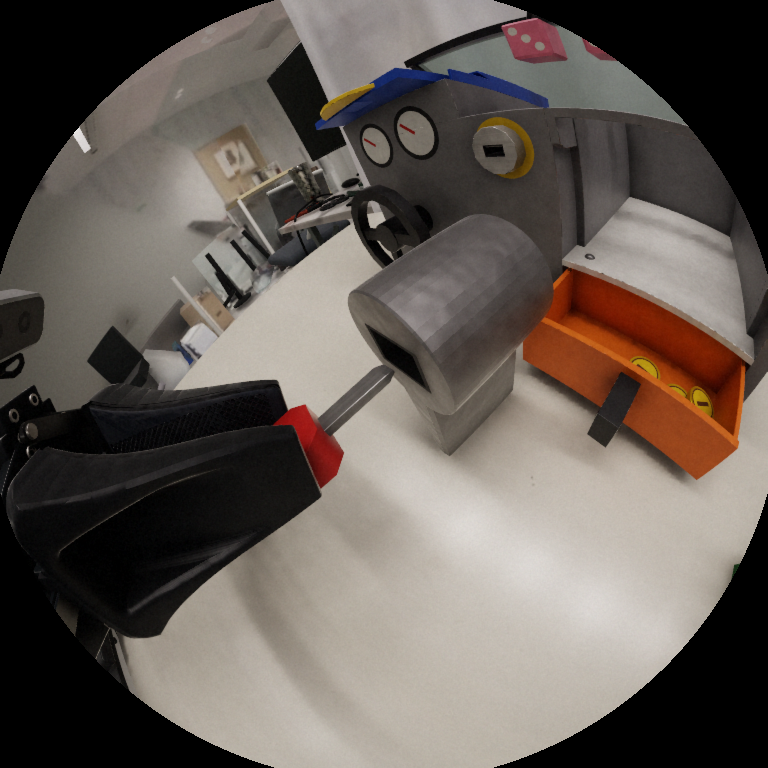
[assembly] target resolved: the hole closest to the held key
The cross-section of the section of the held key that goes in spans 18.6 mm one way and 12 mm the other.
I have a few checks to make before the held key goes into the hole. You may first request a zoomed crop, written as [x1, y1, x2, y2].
[260, 300, 440, 480]
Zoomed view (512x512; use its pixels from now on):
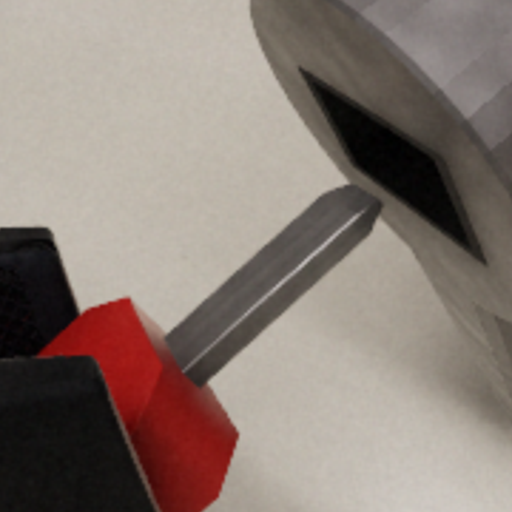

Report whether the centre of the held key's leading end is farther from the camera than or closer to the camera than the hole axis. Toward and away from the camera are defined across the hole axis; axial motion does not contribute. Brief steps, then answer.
Leading end at [367, 193], hole at [389, 162]
Gap along the axis ≈ 3.4 mm
Pushed straight in, it lands at [391, 173]
Its miss has a component of 5.7 px farther from the camera
Scale that way ≈ 2.43 px/mm
Offset = 5.7 / 2.43 = 2.3 mm
So: farther

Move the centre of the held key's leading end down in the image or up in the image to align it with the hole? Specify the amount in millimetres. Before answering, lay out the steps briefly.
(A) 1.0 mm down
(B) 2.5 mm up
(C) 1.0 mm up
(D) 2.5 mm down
Leading end at [367, 193], hole at [389, 162]
Gap along the axis ≈ 3.4 mm
Pushed straight in, it lands at [391, 173]
Its miss has a component of 9.2 px down in the image
Scale that way ≈ 9.67 px/mm
Offset = 9.2 / 9.67 = 1.0 mm
So: C

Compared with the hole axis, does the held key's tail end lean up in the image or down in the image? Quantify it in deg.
down, 1°

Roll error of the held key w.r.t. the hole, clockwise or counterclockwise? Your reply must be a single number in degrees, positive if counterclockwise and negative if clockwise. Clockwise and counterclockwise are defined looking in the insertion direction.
14

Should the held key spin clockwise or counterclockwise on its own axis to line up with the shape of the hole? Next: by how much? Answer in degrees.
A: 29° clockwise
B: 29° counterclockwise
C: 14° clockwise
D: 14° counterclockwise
C

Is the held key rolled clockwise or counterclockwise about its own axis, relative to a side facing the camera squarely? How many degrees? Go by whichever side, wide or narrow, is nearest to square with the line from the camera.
clockwise, 31°

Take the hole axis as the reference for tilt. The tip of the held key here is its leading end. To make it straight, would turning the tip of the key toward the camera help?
No

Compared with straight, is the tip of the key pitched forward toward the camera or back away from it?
The tip is pitched forward toward the camera.

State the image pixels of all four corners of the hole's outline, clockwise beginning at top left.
[310, 79], [433, 158], [473, 251], [357, 165]

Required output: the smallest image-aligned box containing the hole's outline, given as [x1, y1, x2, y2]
[310, 79, 473, 251]

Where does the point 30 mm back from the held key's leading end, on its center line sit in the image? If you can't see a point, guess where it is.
[152, 388]

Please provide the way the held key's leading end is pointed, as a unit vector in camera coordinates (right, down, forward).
[0.73, -0.67, 0.13]

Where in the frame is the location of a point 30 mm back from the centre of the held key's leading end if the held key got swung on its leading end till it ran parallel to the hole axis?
[147, 383]

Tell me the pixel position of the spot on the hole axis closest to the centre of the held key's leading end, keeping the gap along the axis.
[365, 183]
